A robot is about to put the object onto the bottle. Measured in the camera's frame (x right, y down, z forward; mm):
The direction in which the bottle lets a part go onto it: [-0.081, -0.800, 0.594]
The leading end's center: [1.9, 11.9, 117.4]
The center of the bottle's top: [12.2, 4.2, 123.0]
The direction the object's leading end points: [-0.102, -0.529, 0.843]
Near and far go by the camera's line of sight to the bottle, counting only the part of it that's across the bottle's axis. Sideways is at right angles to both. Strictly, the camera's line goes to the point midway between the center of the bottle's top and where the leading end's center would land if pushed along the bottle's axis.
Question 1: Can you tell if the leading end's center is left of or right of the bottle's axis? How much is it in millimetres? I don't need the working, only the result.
left, 10.9 mm

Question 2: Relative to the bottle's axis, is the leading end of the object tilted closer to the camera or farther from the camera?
farther

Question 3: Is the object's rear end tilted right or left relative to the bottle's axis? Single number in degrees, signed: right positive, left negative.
4
